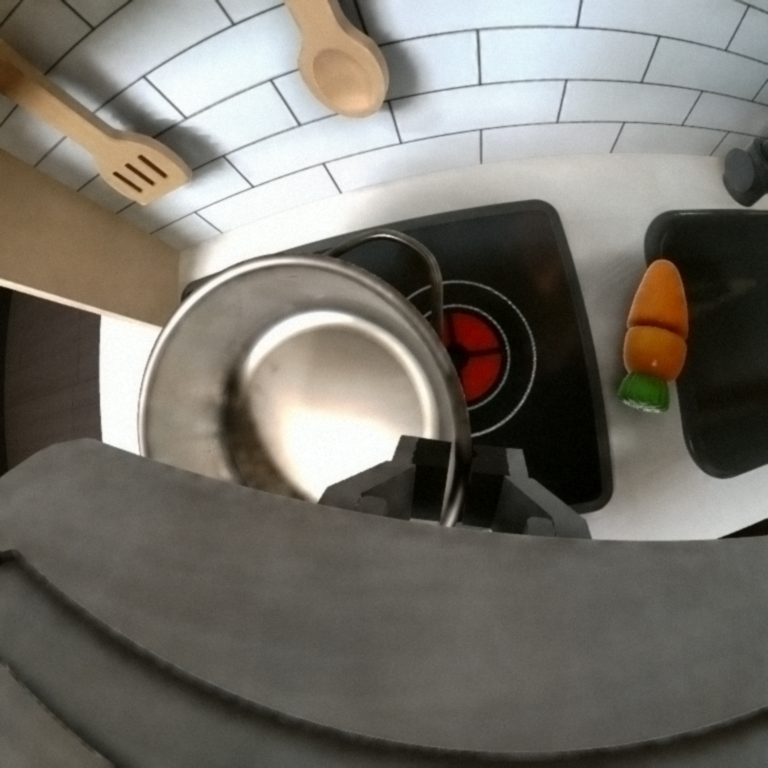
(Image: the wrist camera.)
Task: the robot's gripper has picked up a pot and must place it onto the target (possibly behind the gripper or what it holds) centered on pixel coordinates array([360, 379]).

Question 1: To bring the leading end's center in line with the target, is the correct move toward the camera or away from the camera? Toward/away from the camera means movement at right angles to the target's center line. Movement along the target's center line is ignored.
Away

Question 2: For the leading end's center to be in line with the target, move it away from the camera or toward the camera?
Away

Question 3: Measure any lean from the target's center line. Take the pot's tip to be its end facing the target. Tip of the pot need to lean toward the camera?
Yes

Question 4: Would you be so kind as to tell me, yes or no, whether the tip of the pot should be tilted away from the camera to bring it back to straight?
No

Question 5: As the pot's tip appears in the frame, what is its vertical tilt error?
Tip tilted up

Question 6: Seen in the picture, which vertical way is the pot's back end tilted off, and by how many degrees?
Down, 5°

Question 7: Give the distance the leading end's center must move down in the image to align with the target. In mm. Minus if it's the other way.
-25.9

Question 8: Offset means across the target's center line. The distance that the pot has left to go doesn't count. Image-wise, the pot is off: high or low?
Low

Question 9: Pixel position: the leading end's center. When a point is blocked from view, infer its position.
(325, 427)

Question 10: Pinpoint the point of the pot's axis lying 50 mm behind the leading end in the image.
(271, 445)

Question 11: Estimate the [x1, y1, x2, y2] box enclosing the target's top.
[185, 207, 603, 530]

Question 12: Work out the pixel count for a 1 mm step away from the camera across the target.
1.6

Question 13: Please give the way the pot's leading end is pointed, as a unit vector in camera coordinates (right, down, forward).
[0.19, -0.01, 0.98]

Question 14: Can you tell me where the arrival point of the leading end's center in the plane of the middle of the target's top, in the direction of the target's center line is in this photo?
(361, 425)

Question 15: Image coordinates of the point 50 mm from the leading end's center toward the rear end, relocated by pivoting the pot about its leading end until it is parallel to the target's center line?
(267, 430)
